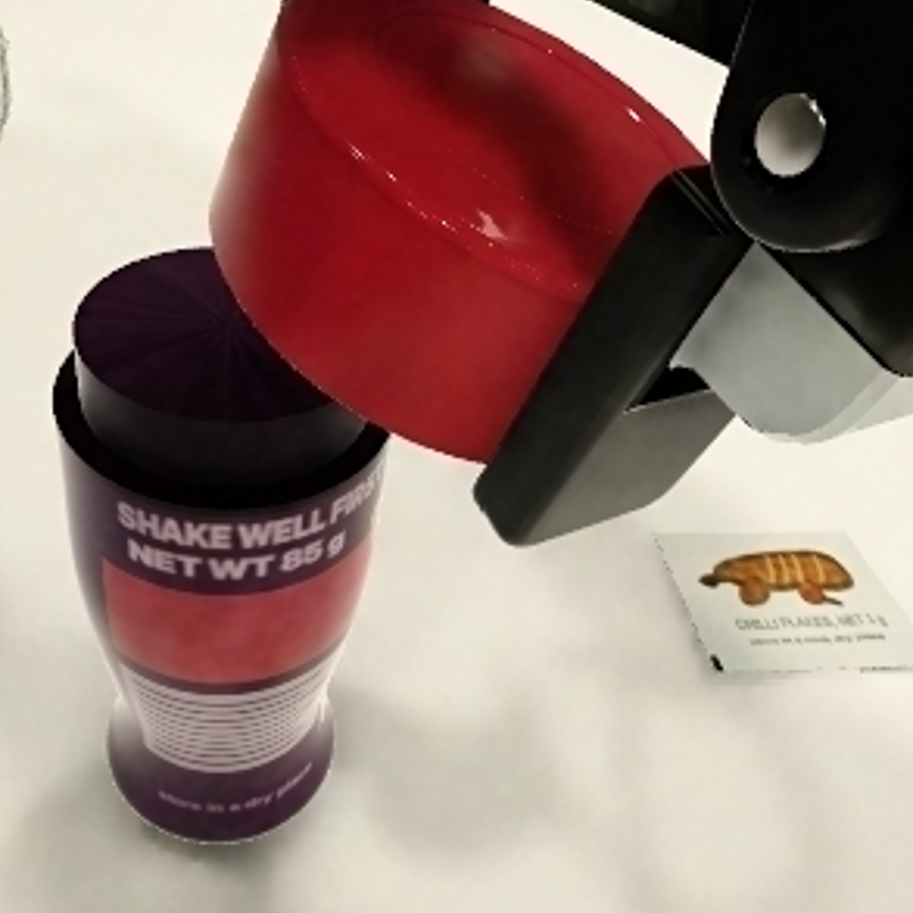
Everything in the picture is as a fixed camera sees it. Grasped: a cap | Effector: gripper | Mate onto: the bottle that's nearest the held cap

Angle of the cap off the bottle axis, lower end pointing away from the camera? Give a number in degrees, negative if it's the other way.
5

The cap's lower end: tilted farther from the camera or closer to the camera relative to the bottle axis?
Farther

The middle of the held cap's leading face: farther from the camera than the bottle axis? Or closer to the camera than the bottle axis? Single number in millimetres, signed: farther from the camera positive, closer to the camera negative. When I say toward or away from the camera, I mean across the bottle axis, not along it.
-23.7

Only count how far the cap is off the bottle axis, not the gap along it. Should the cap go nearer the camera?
No

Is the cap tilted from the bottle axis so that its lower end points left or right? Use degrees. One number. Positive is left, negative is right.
17
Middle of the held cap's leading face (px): (435, 285)
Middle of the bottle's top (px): (229, 324)
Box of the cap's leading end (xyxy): [207, 137, 636, 472]
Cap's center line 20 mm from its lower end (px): (534, 122)
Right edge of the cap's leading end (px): (633, 360)
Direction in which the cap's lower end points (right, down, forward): [-0.39, 0.61, 0.69]

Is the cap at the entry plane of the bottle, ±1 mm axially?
No
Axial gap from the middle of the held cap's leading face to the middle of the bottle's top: 23.9 mm
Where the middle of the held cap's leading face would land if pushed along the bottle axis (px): (404, 454)
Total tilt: 18°
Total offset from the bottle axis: 33.8 mm
